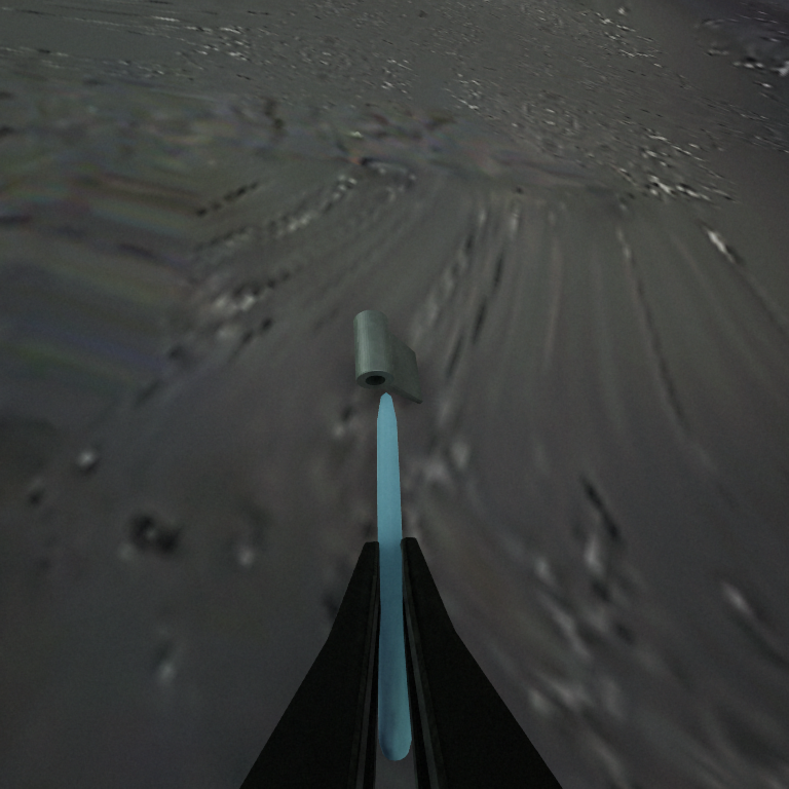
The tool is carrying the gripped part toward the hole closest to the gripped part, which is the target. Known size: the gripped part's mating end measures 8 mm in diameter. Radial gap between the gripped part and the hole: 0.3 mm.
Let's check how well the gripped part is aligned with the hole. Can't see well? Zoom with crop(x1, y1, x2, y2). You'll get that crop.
crop(330, 340, 440, 450)
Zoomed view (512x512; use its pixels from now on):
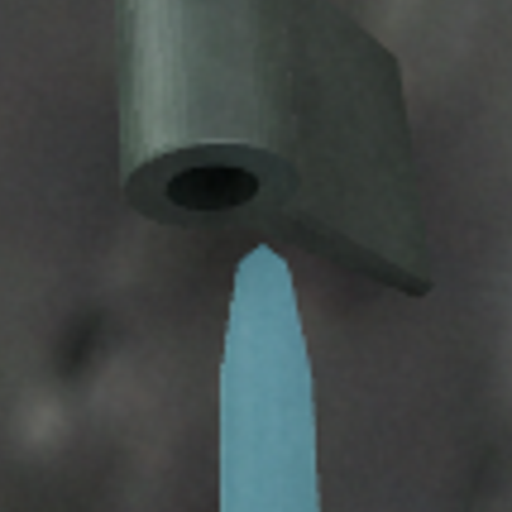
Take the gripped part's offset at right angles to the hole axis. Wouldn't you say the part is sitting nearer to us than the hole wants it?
No
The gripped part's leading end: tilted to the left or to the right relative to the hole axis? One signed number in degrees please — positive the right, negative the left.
+3.4
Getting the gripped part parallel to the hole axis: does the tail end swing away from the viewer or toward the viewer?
toward
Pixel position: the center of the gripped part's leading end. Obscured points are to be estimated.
[261, 243]
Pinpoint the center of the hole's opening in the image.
[212, 188]
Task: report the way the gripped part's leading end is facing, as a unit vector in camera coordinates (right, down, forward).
[-0.04, -0.93, 0.37]
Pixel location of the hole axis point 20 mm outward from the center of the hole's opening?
[227, 393]
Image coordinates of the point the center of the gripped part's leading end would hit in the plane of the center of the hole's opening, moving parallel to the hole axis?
[257, 193]
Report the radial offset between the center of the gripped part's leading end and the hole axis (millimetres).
4.4
